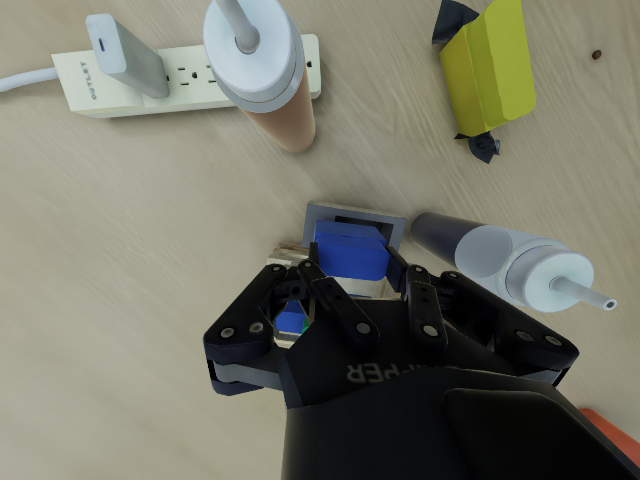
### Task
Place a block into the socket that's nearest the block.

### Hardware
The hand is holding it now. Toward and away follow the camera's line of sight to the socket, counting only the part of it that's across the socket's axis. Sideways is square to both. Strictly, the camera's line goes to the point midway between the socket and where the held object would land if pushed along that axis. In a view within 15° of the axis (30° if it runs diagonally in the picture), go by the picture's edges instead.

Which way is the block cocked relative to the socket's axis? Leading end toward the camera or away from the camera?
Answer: Toward
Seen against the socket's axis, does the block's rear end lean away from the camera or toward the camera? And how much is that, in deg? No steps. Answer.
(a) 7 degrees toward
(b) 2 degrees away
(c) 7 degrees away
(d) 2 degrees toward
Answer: c
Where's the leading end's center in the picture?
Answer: (343, 236)
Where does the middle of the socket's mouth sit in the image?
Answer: (361, 234)
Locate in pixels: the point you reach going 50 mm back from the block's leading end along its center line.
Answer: (350, 258)
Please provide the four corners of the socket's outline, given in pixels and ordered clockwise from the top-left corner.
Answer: (335, 215), (394, 224), (387, 251), (330, 243)
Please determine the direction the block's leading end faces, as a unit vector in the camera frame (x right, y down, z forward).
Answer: [-0.01, -0.38, 0.93]
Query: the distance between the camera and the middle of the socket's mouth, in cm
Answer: 22.1 cm
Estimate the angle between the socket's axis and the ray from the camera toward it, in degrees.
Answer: 17 degrees
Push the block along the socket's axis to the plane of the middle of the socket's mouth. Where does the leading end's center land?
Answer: (342, 235)
